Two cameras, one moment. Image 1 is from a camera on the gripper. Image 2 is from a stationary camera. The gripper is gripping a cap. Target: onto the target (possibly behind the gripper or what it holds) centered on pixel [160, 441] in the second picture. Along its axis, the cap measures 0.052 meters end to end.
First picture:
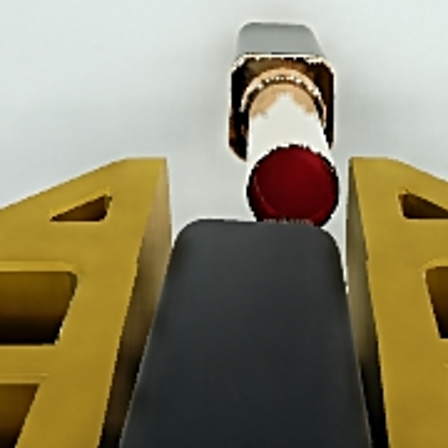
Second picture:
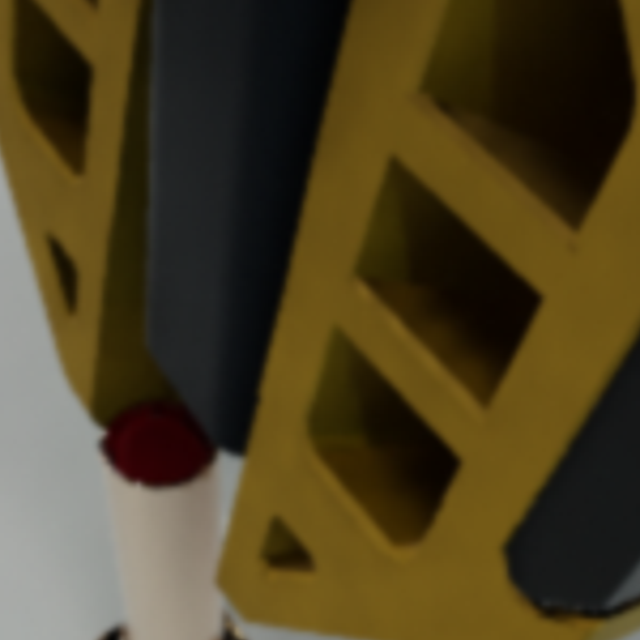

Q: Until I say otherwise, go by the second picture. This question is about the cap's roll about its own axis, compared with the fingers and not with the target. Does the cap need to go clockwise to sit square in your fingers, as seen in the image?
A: No
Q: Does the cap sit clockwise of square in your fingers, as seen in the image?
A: Yes
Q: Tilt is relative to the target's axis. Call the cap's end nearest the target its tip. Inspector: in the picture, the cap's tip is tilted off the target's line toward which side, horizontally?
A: Left
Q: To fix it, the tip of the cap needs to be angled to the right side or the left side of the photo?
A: It needs to be angled to the right side.
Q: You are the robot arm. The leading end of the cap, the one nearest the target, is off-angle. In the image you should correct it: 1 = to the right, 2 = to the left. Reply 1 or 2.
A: 1
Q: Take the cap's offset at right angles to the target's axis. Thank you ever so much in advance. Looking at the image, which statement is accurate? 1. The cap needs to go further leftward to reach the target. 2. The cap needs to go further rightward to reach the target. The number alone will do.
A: 1
